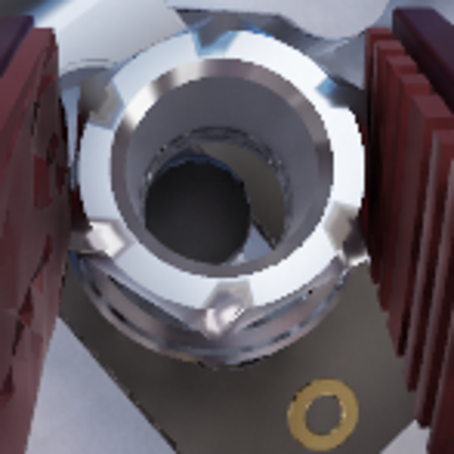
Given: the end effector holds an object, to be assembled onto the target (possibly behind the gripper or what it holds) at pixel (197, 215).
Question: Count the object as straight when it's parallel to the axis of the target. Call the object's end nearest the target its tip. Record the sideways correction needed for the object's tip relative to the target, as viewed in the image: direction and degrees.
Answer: Left, 13°
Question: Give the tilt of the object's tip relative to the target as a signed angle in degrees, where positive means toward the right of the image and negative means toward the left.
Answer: +13°
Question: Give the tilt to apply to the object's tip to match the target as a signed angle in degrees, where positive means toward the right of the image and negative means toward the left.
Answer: -13°
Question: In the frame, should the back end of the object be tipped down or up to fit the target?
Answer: down
